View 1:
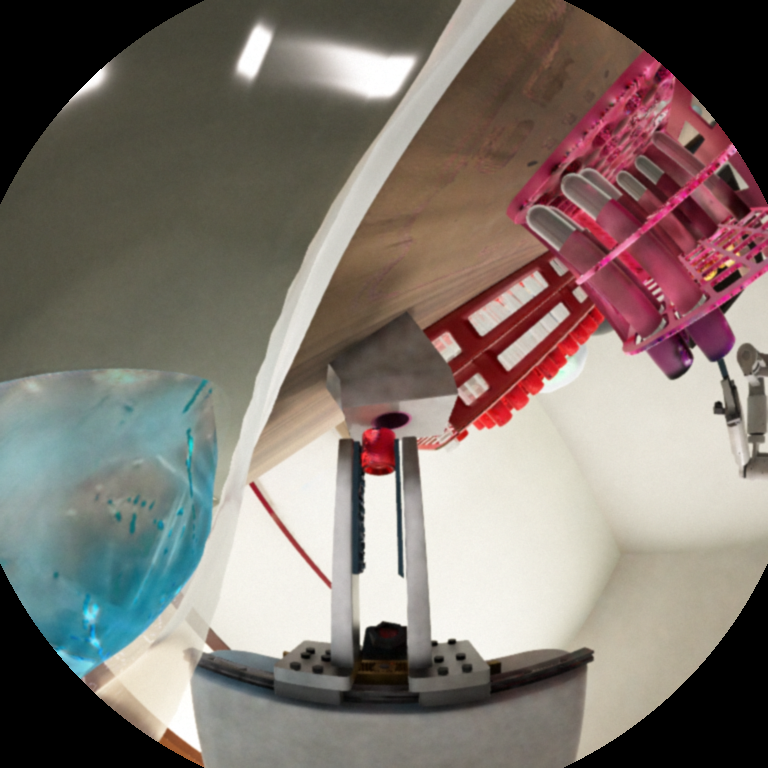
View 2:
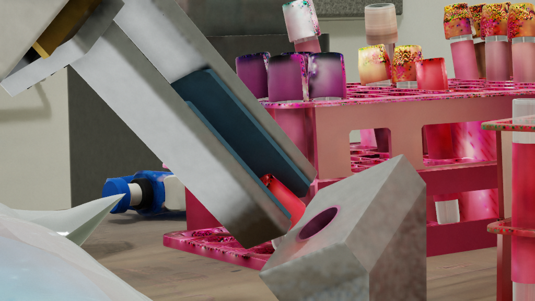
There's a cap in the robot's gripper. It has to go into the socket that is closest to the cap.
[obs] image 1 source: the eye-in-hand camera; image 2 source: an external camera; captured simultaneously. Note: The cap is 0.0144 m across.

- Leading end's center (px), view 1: (378, 435)
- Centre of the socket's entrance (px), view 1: (391, 421)
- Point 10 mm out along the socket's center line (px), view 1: (394, 441)
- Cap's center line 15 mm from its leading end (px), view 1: (378, 467)
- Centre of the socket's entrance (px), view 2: (317, 223)
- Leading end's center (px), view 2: (290, 220)
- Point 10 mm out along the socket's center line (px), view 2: (300, 200)
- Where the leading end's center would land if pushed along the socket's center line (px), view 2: (304, 237)
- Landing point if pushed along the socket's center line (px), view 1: (376, 420)
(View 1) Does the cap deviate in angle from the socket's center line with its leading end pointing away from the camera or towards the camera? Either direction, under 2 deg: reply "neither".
Away
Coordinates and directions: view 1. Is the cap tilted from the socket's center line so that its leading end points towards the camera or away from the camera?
Away
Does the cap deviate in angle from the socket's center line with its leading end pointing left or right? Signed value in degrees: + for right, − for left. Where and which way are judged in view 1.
6.2
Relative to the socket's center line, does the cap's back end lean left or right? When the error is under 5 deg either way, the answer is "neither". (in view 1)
Left
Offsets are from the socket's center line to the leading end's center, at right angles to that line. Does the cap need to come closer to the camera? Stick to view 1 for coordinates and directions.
No.
